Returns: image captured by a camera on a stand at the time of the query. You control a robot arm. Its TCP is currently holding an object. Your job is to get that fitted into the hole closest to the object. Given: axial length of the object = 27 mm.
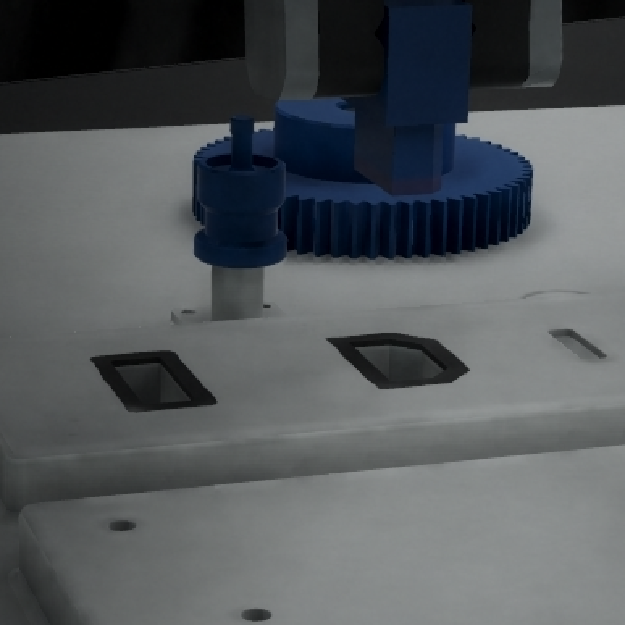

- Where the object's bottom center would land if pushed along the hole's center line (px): (394, 351)
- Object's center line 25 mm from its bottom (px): (403, 5)
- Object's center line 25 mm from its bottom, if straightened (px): (404, 6)
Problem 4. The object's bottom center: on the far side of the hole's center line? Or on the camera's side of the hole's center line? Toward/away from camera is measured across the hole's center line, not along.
Far side
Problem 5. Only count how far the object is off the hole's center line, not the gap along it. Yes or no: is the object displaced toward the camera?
No
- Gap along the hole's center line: 0.025 m
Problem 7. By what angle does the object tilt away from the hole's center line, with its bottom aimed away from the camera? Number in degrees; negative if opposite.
-1
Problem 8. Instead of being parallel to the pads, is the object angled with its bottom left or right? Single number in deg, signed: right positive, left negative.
0
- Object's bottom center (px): (399, 180)
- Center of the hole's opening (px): (401, 358)
